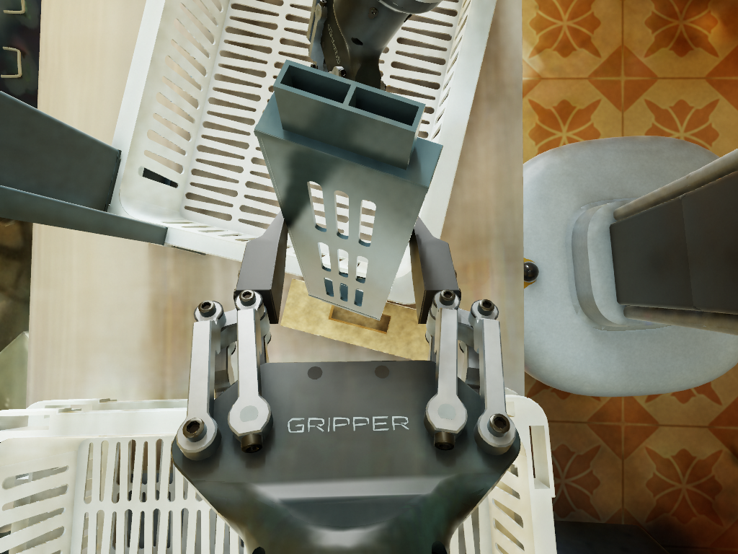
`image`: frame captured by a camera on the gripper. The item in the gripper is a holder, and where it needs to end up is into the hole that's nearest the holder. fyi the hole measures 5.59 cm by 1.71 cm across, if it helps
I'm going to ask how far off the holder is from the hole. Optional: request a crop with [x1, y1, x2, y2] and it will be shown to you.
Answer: [160, 190, 480, 510]
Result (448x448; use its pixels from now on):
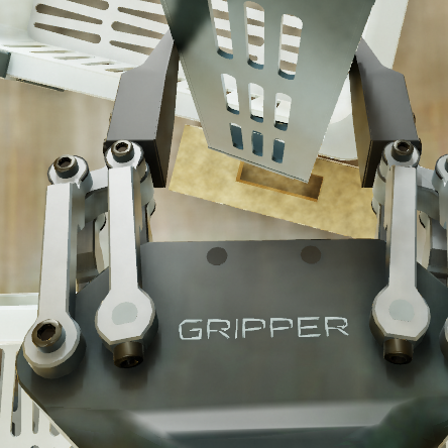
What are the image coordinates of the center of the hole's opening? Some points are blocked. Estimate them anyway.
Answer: (279, 179)
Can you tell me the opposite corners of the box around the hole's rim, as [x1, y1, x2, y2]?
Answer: [235, 156, 323, 202]
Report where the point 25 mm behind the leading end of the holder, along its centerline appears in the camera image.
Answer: (262, 148)
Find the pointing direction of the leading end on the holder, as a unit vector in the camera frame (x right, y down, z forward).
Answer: [-0.05, 0.29, 0.96]
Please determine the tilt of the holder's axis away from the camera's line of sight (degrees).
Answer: 13
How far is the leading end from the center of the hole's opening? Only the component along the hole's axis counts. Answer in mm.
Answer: Unclear from nearly end-on: about 34 to 75 mm. A side view would settle it.
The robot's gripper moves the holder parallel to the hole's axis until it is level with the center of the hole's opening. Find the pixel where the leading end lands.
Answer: (272, 157)
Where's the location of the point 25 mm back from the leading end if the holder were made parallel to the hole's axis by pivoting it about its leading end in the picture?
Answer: (257, 161)
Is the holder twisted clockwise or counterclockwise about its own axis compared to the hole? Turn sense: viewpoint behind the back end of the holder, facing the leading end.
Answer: clockwise
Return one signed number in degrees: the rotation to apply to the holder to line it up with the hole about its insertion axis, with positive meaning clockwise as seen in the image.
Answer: -5
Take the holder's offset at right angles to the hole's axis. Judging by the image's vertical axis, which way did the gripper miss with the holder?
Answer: Up
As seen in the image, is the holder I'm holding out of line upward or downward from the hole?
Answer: upward
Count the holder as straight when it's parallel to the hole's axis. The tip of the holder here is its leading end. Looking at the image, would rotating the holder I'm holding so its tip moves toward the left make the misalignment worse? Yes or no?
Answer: Yes
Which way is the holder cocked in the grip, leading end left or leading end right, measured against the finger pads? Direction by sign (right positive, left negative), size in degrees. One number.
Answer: 0
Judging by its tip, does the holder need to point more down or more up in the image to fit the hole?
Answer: up
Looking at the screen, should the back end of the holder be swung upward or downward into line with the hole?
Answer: downward
